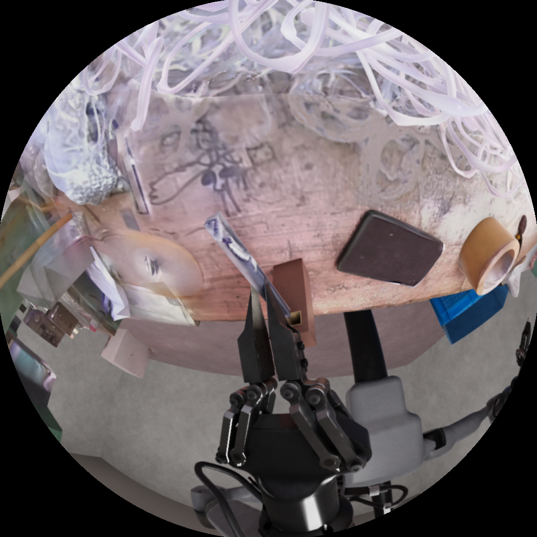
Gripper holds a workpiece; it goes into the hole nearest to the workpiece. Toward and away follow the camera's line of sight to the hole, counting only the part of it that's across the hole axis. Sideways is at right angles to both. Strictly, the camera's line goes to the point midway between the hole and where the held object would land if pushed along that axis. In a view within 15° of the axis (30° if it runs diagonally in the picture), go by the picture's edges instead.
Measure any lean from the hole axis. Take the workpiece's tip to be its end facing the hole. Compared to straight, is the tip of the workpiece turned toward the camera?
No
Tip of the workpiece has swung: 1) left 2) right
2
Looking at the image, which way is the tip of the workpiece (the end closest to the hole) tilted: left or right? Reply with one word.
right
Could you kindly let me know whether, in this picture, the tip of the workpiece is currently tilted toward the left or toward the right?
The tip is tilted toward the right.
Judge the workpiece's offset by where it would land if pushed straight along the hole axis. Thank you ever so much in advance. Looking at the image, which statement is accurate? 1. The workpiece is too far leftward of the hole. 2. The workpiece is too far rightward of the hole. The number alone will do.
1
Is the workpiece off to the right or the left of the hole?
It's off to the left.
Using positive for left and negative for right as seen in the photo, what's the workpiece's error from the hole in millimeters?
+3.4 mm
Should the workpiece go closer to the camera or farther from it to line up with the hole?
Closer
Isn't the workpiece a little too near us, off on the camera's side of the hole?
No
